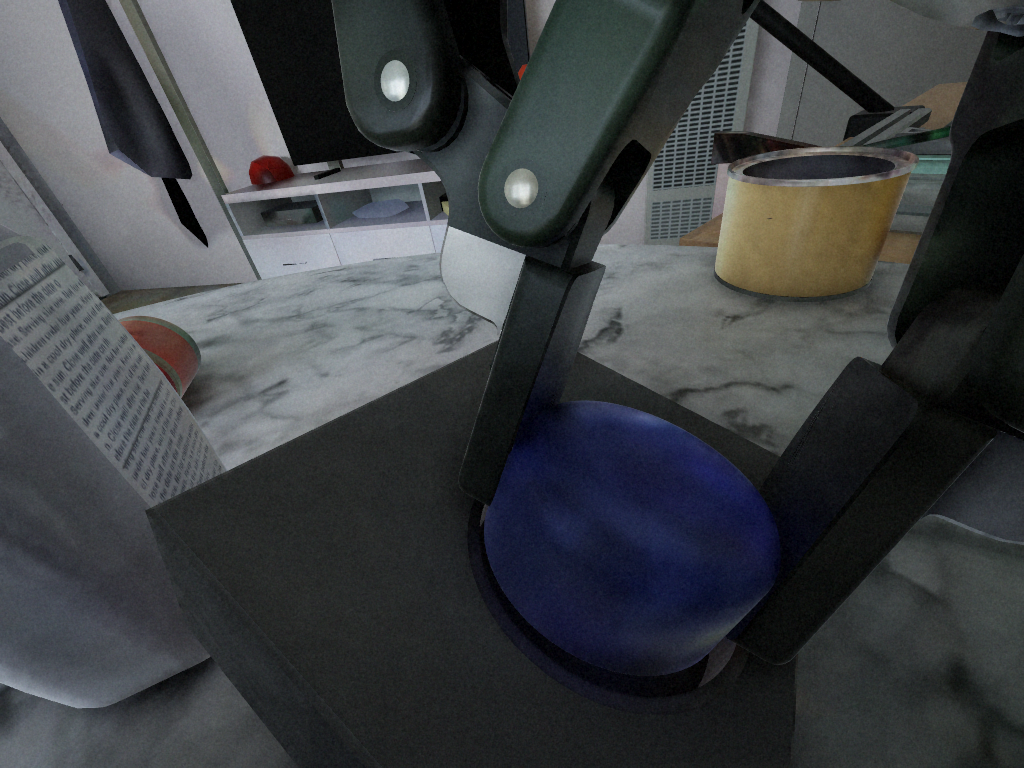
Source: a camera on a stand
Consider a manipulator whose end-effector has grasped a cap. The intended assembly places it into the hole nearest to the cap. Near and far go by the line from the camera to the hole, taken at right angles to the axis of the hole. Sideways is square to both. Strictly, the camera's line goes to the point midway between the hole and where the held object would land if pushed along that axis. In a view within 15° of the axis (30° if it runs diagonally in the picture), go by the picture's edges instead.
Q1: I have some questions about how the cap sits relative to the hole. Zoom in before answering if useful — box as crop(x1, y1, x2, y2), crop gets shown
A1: crop(300, 278, 790, 768)
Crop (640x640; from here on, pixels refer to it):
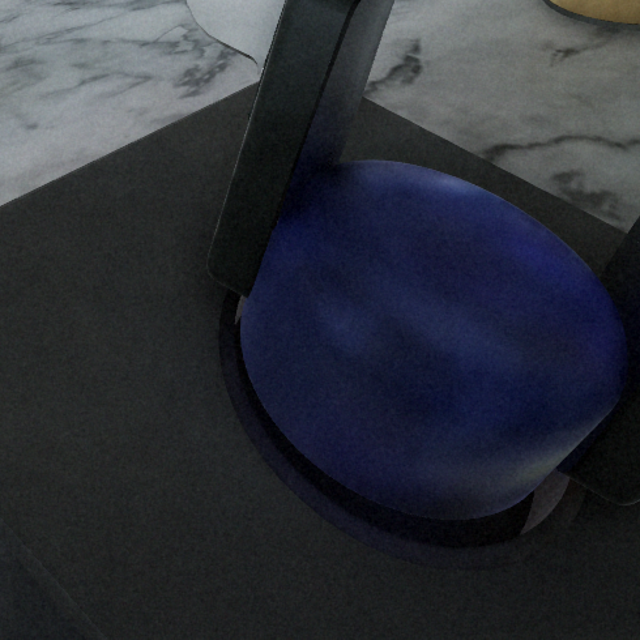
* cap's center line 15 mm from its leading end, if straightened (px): (443, 266)
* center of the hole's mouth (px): (403, 349)

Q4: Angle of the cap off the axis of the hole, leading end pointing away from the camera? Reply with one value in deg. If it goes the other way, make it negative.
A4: -5

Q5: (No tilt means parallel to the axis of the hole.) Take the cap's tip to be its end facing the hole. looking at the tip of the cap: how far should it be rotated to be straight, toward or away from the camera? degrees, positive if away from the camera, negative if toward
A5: +5°
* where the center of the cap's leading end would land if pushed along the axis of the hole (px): (387, 365)
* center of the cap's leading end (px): (395, 351)
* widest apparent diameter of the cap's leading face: 348 px
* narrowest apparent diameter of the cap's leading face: 230 px
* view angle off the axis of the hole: 43°
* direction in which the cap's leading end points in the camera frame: [-0.25, 0.85, 0.47]
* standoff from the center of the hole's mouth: 3 mm

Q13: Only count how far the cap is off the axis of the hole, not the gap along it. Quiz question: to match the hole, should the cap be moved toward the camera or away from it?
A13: Away from it

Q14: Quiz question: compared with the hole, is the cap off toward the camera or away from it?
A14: Toward it

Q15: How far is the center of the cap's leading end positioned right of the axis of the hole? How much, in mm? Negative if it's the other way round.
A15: -1

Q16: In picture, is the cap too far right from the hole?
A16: No
